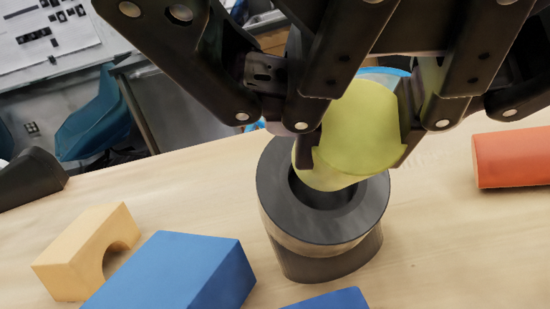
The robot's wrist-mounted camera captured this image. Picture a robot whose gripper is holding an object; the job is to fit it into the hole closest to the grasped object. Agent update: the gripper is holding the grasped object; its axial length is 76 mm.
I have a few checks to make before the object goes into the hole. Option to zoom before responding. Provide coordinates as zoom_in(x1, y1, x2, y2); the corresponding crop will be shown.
zoom_in(160, 0, 420, 260)
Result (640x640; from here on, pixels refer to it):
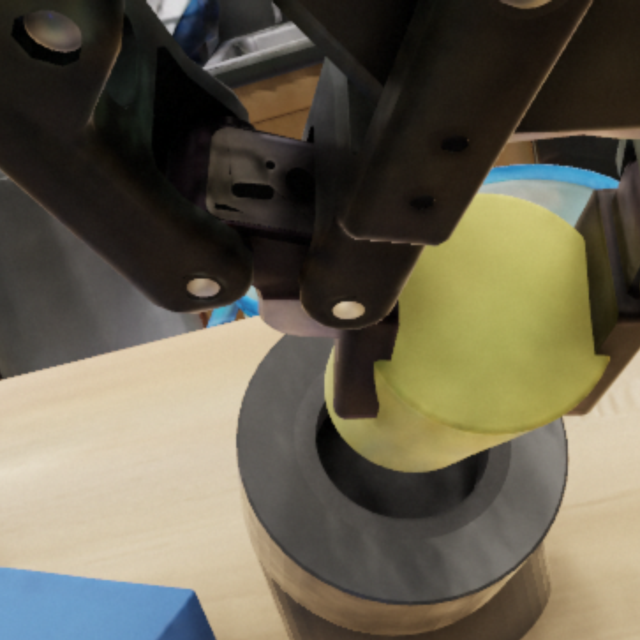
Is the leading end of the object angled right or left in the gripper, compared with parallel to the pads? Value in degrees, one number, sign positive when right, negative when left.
-1.1
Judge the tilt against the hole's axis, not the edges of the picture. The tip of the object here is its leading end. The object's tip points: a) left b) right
a
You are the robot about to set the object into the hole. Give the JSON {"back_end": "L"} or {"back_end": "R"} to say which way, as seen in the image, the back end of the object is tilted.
{"back_end": "R"}
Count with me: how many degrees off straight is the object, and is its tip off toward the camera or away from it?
13.8 degrees, away from the camera.
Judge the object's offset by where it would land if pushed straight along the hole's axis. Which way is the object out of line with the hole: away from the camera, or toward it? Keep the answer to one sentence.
It is out of line away from the camera.
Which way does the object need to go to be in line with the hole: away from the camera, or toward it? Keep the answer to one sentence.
It needs to go toward the camera.
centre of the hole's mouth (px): (402, 438)
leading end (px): (410, 389)
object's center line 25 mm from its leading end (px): (429, 368)
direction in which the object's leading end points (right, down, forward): [-0.03, 0.18, 0.98]
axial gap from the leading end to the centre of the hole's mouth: 10.4 mm
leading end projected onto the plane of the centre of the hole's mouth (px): (404, 407)
